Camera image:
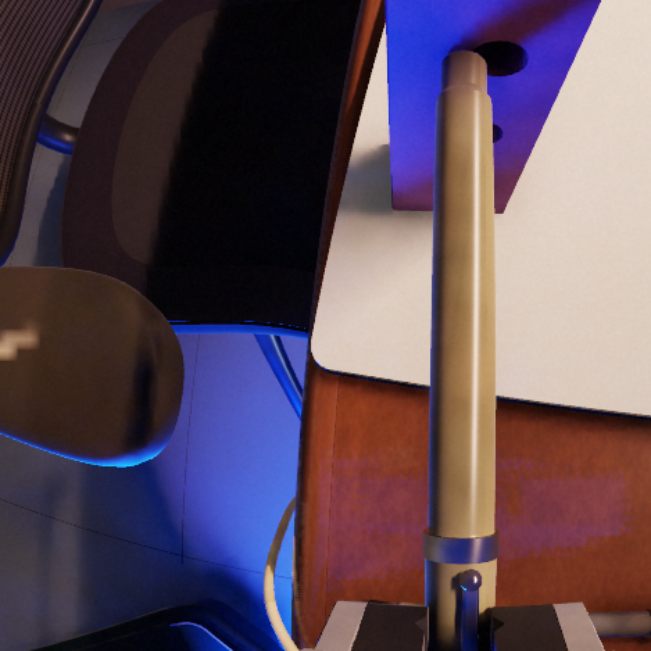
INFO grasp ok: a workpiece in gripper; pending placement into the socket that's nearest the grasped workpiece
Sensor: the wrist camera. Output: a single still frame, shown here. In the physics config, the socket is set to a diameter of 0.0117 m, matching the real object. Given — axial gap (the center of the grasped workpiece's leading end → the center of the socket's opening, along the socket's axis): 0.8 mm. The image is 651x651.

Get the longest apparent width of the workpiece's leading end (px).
46 px

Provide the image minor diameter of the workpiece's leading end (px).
27 px

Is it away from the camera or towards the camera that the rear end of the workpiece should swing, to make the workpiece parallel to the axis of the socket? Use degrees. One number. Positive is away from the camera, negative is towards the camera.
0

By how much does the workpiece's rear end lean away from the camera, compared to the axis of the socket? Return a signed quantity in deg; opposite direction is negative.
0

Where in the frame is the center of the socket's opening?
(499, 59)

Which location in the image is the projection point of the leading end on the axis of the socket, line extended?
(499, 62)

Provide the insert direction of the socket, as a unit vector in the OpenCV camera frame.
[0.01, -0.98, 0.20]

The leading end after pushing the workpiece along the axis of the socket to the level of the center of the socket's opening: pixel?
(463, 59)

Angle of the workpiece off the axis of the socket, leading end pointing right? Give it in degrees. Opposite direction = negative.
0

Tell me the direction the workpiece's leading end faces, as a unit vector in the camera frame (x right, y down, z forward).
[0.01, -0.98, 0.20]

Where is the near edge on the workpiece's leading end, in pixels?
(462, 48)

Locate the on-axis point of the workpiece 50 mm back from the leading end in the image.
(463, 309)

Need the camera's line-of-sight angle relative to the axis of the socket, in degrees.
52 degrees

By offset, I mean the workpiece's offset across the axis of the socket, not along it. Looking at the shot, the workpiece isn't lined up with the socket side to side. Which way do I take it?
Right

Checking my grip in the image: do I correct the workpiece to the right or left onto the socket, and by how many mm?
Right, 7 mm

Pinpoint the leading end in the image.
(463, 62)

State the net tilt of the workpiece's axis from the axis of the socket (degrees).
0 degrees
